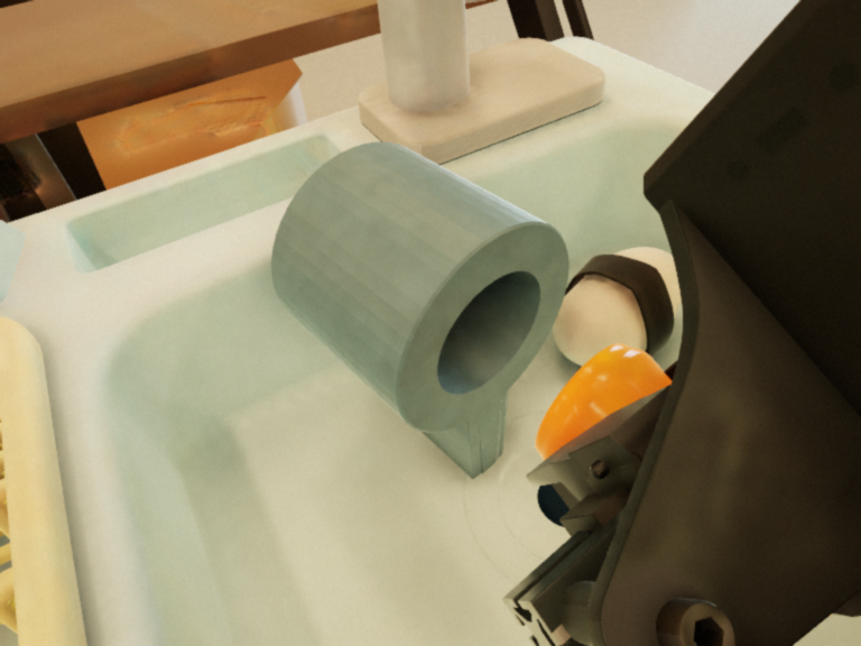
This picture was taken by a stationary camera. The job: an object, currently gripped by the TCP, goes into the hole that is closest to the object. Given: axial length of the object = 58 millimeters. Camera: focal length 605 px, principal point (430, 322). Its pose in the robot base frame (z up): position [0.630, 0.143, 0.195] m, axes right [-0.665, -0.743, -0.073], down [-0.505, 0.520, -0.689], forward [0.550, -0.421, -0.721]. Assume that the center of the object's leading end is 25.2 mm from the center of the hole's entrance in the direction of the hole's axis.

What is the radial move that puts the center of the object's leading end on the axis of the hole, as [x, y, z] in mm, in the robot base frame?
[0.0, 0.9, 1.2]

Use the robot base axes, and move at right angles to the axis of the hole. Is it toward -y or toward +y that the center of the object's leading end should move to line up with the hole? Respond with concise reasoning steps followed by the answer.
Move toward the bottom of the picture ≈ 0.1 mm, along [0.00, 0.84, -0.55]
Move away from the viewer ≈ -1.5 mm, along [0.00, -0.55, -0.84]
y: 0.1 × 0.84 + -1.5 × -0.55 = 0.9 mm
Answer: +y

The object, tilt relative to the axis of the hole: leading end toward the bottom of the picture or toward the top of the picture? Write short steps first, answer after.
Leading end at (577, 395)
10 mm back along its center line: (614, 424)
If it were straight, that would be at (615, 422)
The difference has a component of 1.6 px toward the bottom of the picture
At about 4.75 px/mm, that's 1.6 / 4.75 = 0.3 mm
Its tail end leans asin(0.3 / 10) = 2° that way, so its leading end points toward the top of the picture
Answer: up

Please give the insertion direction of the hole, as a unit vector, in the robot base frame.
[1.00, 0.00, 0.00]

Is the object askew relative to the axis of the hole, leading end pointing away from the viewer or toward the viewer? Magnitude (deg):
3° toward
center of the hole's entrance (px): (491, 334)
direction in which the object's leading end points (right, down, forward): [-0.67, -0.55, 0.51]
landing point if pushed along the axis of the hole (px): (494, 336)
